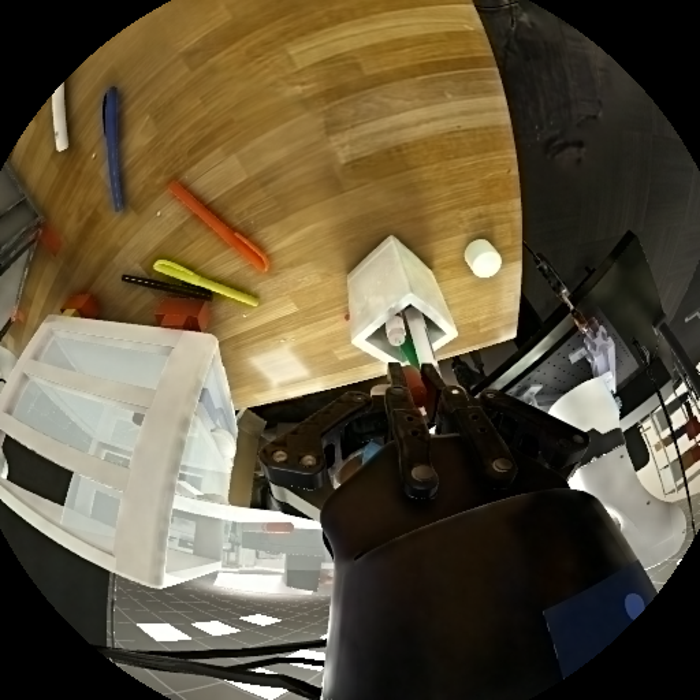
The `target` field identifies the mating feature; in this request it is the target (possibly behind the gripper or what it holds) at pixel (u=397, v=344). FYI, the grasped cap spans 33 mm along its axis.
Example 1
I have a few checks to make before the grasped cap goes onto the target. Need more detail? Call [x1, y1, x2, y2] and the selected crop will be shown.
[330, 300, 470, 440]
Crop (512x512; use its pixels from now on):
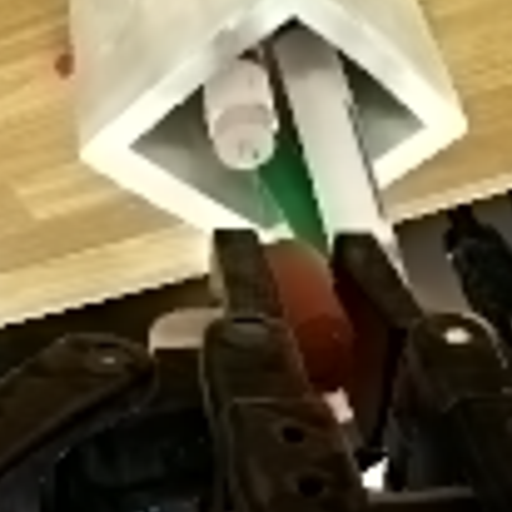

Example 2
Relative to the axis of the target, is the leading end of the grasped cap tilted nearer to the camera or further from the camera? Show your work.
If it were straight, the grasped cap would be seen about 56° from end-on
It's seen about 24° from end-on
Its tail end leans 56 - 24 = 32° nearer to the camera, so its leading end points further from the camera
So: Further

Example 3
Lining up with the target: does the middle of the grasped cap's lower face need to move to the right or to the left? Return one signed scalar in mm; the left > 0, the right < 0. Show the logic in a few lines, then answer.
Leading end at x=284, y=278, target at x=248, y=164
Gap along the axis ≈ 26.7 mm
Pushed straight on, it lands at x=263, y=169
Its miss has a component of 12.9 px to the right
Scale that way ≈ 4.97 px/mm
Offset = 12.9 / 4.97 = 2.6 mm
So: +2.6

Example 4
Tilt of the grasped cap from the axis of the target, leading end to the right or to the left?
Left

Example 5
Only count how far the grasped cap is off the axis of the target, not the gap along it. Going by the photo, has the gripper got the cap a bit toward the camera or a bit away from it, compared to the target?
A bit away from the camera, 2.4 mm.

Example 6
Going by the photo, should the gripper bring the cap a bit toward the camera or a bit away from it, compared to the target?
A bit toward the camera, 2.4 mm.

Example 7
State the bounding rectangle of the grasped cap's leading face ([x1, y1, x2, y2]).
[242, 237, 326, 317]

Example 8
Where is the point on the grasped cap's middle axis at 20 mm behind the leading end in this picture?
x=304, y=323

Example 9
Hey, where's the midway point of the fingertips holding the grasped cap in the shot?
x=293, y=280

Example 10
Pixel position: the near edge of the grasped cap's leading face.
x=275, y=239

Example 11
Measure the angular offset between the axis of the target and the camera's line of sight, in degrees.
49

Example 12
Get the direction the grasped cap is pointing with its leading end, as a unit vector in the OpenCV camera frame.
[0.04, -0.28, 0.96]

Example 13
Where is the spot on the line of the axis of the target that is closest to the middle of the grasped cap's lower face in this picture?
x=269, y=274

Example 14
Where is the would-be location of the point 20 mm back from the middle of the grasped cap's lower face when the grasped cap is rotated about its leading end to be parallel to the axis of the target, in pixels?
x=302, y=372

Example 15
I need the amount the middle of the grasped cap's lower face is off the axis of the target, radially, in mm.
3.5
